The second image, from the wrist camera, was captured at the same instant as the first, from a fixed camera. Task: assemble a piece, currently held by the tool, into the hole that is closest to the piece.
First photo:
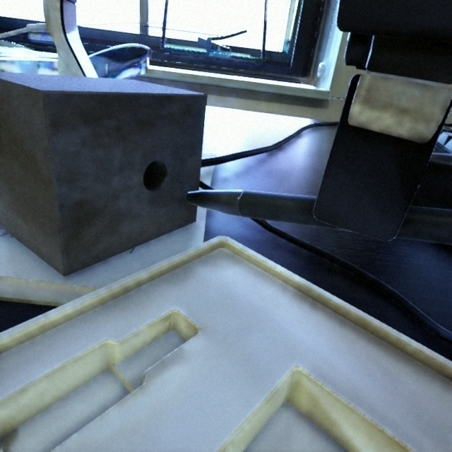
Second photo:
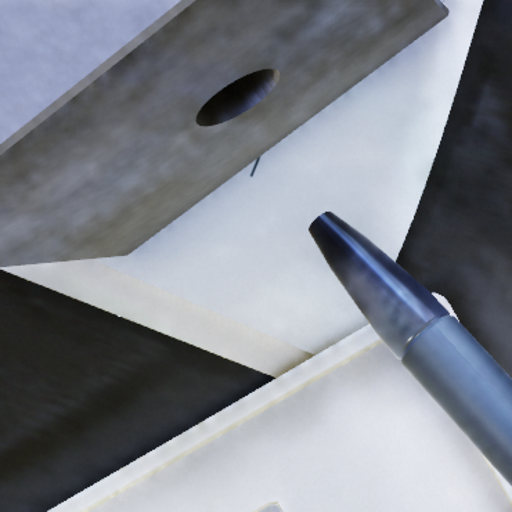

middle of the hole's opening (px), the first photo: (155, 176)
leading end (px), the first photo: (189, 197)
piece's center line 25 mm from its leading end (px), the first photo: (252, 204)
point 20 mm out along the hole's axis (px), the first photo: (193, 191)
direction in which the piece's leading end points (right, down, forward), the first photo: [-0.90, -0.14, 0.41]
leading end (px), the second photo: (320, 221)
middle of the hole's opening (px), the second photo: (238, 98)
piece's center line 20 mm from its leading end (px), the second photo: (418, 329)
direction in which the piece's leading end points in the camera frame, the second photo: [-0.67, -0.71, 0.19]
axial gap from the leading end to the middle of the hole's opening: 19.0 mm
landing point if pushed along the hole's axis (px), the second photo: (240, 104)
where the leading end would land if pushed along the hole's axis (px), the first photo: (153, 182)

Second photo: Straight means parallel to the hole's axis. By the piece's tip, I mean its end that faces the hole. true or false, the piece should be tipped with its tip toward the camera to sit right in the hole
true

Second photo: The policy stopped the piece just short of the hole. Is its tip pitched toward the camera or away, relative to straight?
Its tip is pitched away from the camera.

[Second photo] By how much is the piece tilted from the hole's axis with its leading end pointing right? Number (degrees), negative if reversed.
-8

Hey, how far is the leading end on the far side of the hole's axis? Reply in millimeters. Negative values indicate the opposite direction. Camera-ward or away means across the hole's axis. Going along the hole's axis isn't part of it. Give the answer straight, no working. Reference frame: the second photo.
2.6

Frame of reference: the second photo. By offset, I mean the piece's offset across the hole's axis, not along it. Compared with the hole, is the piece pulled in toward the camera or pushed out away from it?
Pushed out
